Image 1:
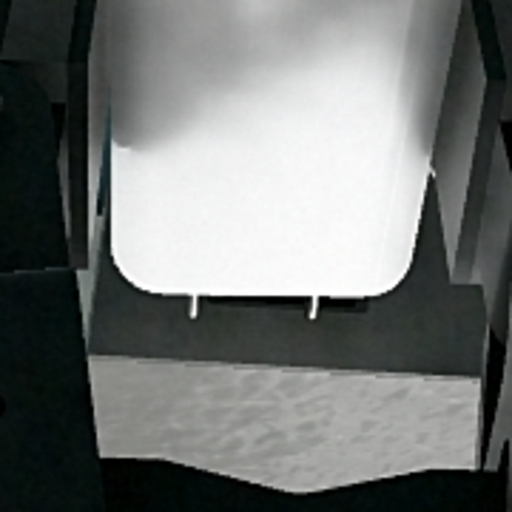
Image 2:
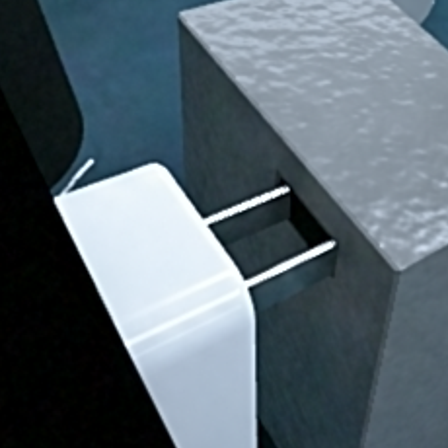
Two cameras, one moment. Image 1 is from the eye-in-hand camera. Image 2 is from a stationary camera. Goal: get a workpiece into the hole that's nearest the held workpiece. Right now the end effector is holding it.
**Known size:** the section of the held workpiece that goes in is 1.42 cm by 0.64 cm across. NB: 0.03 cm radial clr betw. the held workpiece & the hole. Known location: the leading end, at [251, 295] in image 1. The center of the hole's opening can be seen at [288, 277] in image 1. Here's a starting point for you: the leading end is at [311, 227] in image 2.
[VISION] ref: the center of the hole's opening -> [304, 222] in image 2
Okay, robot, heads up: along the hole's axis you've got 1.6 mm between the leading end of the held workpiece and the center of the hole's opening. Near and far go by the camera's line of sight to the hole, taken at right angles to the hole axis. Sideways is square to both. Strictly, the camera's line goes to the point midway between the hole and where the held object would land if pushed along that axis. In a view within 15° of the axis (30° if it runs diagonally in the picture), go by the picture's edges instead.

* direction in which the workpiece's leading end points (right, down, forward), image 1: [-0.05, 0.74, 0.67]

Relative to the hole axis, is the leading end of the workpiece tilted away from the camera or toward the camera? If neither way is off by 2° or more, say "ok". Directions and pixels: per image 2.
ok

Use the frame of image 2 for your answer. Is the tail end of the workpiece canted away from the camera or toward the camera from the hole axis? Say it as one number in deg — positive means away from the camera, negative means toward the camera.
0.7

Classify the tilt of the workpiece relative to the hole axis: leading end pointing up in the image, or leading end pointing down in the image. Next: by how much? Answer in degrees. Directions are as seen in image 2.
down, 0.9°
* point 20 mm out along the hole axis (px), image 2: [176, 282]
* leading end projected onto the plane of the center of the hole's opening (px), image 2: [320, 223]
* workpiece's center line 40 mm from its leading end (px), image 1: [275, 38]

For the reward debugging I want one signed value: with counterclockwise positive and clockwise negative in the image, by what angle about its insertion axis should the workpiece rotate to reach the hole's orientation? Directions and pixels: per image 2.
-3.8°

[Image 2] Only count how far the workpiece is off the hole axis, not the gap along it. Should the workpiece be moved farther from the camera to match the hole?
Yes

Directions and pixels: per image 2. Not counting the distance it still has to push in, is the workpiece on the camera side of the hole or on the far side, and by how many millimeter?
On the camera side, 5.4 mm.
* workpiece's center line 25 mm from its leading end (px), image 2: [136, 306]
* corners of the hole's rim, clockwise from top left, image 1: [222, 247], [356, 254], [356, 308], [219, 300]
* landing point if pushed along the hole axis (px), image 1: [250, 304]
